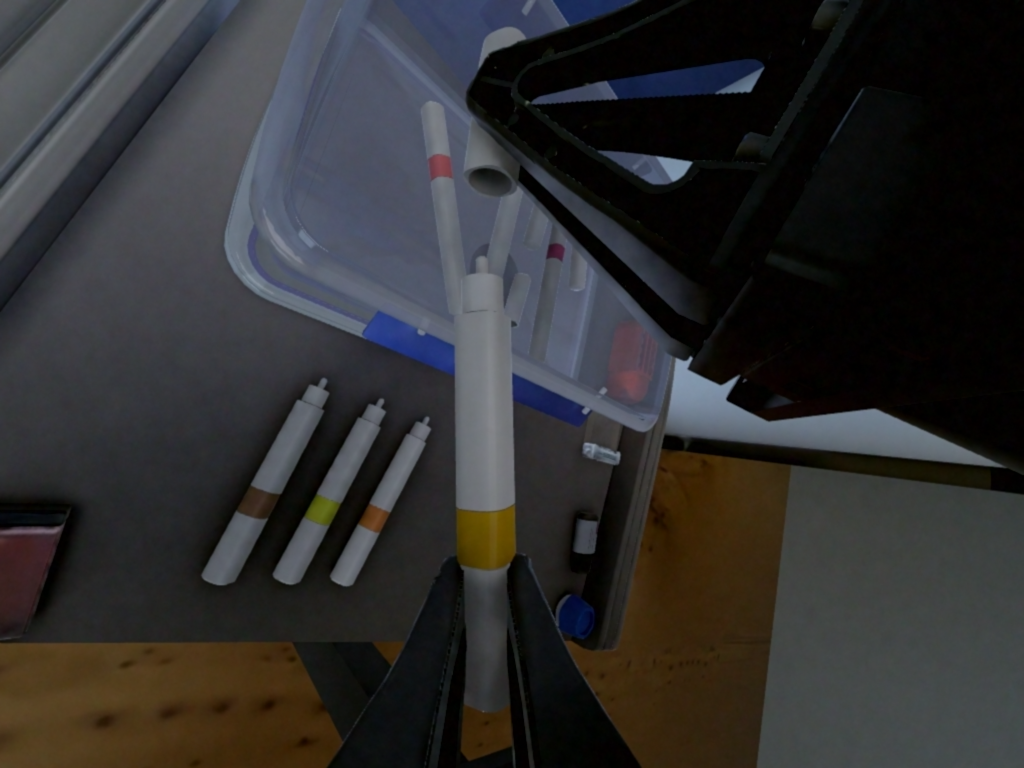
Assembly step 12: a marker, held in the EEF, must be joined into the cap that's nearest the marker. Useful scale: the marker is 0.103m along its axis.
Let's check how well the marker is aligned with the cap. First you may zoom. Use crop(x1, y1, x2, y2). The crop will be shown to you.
crop(320, 100, 630, 410)
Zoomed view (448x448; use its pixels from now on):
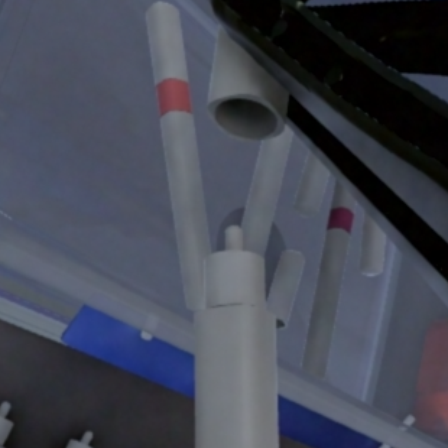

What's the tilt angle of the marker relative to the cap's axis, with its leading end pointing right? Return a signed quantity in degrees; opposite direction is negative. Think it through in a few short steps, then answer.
Leading end at (233, 225)
30 mm back along its center line: (236, 399)
If it were straight, that would be at (210, 398)
The difference has a component of 26.5 px right
At about 6.03 px/mm, that's 26.5 / 6.03 = 4.4 mm
Its rear end leans asin(4.4 / 30) = 8° that way, so its leading end points left
Answer: -8

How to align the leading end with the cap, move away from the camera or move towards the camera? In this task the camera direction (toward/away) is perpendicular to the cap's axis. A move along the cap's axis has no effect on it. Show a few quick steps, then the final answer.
Leading end at (233, 225), cap at (246, 119)
Gap along the axis ≈ 19.0 mm
Pushed straight in, it lands at (248, 121)
Its miss has a component of 2.2 px away from the camera
Scale that way ≈ 3.43 px/mm
Offset = 2.2 / 3.43 = 0.6 mm
Answer: towards
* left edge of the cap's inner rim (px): (214, 112)
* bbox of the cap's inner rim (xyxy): [214, 98, 277, 138]
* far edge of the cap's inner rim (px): (243, 137)
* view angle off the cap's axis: 58 deg
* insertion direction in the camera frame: [0.12, -0.99, 0.10]
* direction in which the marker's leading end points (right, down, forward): [-0.02, -1.00, 0.08]
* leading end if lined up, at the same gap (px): (231, 223)
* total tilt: 8 deg
